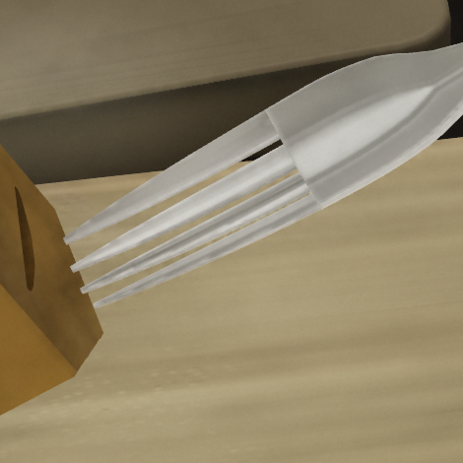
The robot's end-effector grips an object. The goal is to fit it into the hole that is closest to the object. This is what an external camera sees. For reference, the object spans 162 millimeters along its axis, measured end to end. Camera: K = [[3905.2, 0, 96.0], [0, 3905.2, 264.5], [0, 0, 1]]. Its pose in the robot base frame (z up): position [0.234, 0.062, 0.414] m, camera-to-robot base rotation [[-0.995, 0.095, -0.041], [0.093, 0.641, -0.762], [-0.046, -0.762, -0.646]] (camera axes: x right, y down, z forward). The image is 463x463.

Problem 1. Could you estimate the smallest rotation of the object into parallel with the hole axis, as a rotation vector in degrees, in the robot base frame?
[-5, 8, -9]

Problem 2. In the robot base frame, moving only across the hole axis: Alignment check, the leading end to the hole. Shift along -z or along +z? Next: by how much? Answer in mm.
+z, 4.3 mm

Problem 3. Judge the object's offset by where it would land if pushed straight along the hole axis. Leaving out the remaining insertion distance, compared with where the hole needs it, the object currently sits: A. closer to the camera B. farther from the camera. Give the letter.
A

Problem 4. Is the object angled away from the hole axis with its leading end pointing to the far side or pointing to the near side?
Near side

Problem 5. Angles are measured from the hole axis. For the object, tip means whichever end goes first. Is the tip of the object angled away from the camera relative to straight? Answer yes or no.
no

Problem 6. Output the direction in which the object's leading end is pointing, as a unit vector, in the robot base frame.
[0.92, 0.17, -0.35]

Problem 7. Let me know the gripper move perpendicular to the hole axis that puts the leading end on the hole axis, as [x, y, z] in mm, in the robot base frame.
[2.4, -6.4, 4.3]
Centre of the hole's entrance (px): (27, 243)
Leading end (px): (75, 278)
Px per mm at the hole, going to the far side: 2.0
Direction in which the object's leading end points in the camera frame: [-0.88, 0.46, 0.05]
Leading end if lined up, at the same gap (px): (53, 229)
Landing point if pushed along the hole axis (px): (48, 292)
